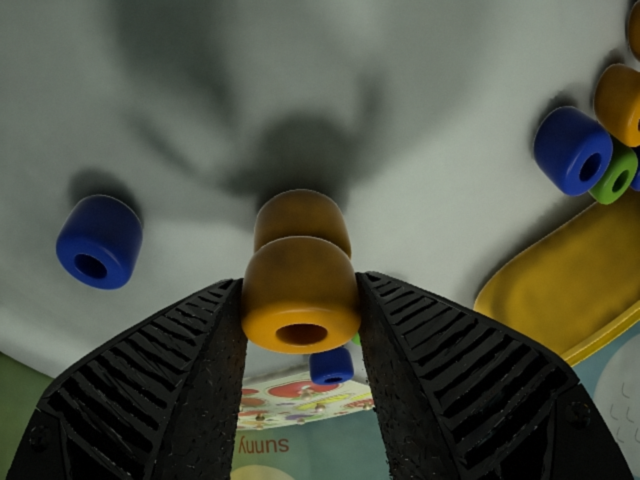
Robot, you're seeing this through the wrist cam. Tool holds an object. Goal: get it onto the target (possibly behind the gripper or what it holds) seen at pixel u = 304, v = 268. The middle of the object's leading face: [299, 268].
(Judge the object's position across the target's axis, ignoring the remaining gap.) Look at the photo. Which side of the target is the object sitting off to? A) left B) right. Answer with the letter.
A

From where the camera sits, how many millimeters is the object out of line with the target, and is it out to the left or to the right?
1.3 mm, to the left

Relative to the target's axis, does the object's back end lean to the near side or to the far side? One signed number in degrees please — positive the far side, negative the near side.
0

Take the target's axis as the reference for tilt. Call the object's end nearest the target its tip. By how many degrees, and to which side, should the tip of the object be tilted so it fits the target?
3° to the left
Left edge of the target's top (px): [257, 272]
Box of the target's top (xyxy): [257, 235, 350, 293]
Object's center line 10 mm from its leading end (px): [300, 301]
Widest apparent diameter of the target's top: 94 px
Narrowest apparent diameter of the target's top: 58 px
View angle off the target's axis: 53°
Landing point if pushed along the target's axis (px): [298, 261]
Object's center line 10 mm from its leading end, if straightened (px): [302, 301]
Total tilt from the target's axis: 3°
